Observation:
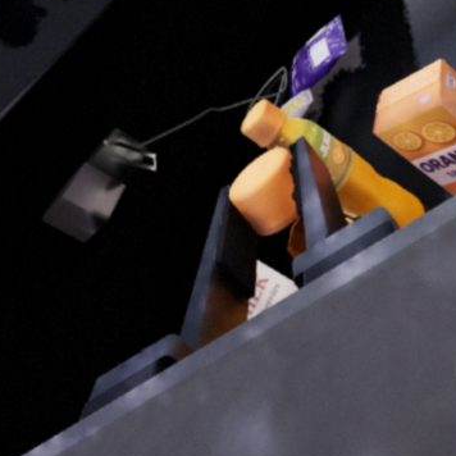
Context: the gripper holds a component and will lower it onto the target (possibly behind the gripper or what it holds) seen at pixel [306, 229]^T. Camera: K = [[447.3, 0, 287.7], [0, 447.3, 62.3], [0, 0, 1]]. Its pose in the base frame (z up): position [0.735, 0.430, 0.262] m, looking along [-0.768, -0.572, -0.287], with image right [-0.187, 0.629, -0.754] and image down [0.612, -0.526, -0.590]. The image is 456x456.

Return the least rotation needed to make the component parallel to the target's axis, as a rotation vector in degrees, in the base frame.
[8, 13, 0]
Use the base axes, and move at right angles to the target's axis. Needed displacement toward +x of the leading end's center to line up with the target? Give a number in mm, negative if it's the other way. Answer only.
3.7
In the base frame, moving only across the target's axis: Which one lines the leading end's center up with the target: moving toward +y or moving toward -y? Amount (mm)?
-y, 0.4 mm
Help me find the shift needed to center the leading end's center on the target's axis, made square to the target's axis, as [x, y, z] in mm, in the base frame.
[3.7, -0.4, 0.0]
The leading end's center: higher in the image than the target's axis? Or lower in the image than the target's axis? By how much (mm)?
higher, 3.2 mm
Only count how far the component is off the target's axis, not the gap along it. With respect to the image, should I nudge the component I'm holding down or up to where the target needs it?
down
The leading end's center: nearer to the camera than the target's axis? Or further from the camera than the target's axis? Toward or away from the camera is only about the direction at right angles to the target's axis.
further
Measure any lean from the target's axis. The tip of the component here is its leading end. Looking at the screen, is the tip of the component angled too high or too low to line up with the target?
Too low
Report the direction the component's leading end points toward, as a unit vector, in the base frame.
[0.22, -0.14, -0.96]
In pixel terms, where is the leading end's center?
(285, 205)
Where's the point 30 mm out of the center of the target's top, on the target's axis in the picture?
(250, 192)
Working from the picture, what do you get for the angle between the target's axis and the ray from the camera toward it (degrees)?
60°
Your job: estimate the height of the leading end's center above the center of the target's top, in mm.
13.3 mm
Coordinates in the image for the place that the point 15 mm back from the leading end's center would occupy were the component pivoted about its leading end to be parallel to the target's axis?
(256, 186)
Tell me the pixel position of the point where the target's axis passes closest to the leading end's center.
(282, 213)
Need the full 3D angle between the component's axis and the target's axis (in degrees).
15°
